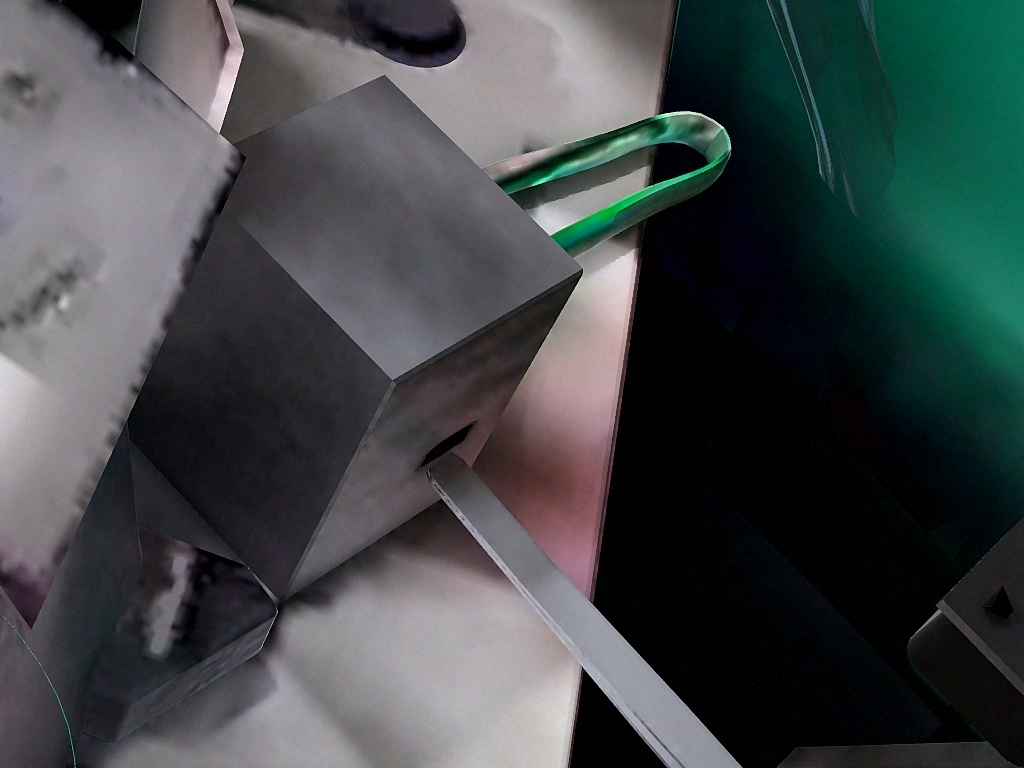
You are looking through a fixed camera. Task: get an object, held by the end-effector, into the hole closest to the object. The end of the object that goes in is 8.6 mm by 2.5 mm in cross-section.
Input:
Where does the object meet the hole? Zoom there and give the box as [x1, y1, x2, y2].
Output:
[360, 420, 570, 630]
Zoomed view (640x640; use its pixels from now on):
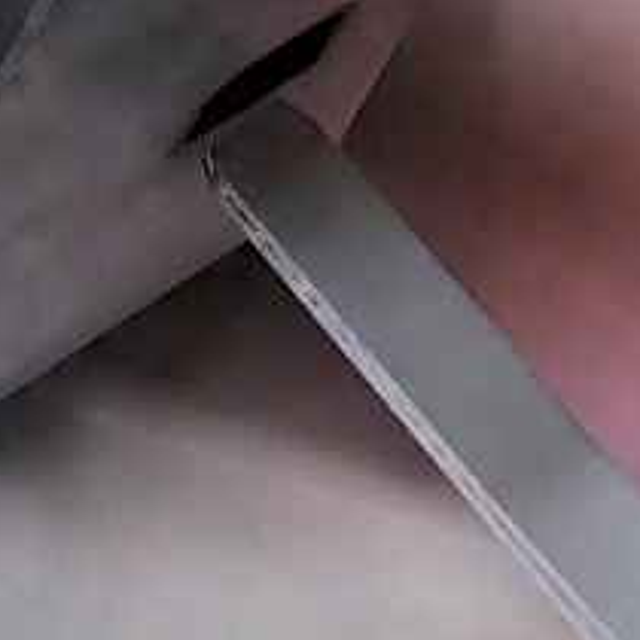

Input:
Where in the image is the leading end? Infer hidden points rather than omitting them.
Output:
(239, 126)

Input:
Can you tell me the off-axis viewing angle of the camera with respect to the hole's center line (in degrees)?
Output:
75

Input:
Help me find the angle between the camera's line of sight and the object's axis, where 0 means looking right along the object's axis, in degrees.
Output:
84

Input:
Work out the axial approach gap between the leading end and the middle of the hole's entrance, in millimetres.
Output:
0.5

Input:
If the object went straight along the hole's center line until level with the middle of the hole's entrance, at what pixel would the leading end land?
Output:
(232, 120)

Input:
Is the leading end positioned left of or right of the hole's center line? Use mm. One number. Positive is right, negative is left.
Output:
-3.1

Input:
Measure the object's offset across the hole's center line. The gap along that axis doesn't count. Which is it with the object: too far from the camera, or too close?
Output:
Too far from the camera, 2.2 mm.

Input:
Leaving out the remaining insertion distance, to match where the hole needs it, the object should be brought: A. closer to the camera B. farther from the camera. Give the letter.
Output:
A

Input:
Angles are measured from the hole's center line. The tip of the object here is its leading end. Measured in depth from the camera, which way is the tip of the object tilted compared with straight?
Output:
Toward the camera

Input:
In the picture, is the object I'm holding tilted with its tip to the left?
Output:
No

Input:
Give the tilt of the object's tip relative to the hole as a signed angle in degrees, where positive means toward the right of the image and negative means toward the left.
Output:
+2°
